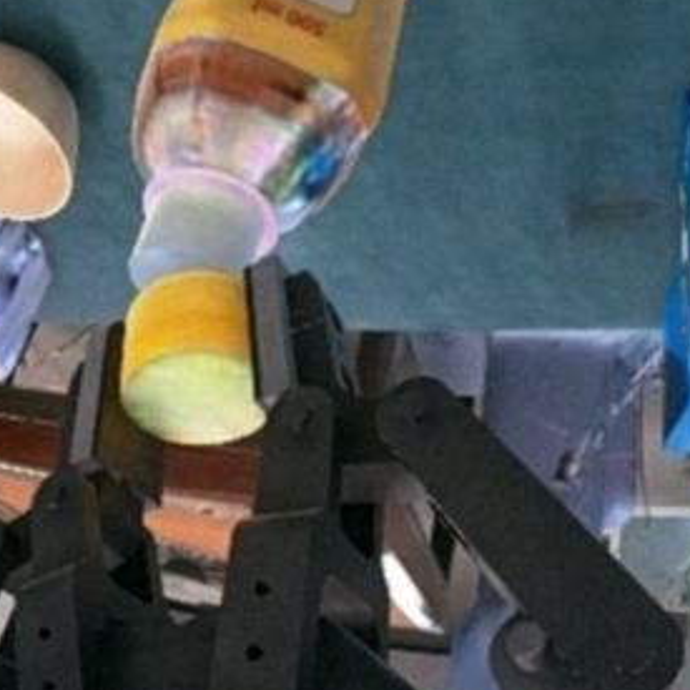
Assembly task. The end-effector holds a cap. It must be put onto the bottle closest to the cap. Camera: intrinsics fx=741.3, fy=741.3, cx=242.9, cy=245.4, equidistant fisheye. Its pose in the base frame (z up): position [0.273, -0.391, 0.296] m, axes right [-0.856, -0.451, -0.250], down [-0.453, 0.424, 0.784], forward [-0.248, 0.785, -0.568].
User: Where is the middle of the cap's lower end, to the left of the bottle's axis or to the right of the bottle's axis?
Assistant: Right
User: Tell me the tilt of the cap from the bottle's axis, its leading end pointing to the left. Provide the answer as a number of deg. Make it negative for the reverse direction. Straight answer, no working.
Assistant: +13
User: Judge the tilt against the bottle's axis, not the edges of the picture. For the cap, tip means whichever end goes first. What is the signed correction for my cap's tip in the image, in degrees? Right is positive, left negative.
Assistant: 13°
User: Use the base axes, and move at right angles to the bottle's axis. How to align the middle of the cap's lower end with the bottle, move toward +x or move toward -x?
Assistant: +x
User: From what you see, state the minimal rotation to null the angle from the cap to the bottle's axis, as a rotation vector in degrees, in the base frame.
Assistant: [-20, 8, 0]
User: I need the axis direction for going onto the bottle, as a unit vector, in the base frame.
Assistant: [0.00, 0.00, -1.00]
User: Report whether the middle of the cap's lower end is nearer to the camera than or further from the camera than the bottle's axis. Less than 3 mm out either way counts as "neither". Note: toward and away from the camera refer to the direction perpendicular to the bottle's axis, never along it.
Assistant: Nearer
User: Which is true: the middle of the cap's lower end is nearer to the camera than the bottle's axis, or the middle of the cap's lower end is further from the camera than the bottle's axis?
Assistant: Nearer
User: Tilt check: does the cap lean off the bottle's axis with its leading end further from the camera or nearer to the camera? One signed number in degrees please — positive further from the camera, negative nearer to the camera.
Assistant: +18
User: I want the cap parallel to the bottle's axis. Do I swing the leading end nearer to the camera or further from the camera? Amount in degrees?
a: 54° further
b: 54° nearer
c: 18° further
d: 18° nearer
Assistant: d
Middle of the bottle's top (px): (184, 285)
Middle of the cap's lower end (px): (201, 325)
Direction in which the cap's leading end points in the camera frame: [-0.04, -0.64, 0.76]
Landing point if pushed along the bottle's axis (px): (214, 286)
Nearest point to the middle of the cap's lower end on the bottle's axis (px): (170, 323)
